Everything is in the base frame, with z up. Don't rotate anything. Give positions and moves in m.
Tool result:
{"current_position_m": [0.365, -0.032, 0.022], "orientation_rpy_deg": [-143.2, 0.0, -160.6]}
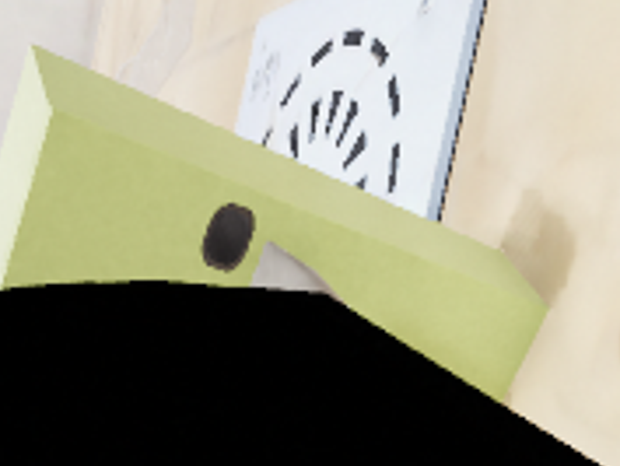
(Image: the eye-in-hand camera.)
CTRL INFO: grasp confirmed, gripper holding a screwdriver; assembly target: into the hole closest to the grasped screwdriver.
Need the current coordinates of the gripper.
[0.365, -0.032, 0.022]
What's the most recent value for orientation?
[-143.2, 0.0, -160.6]
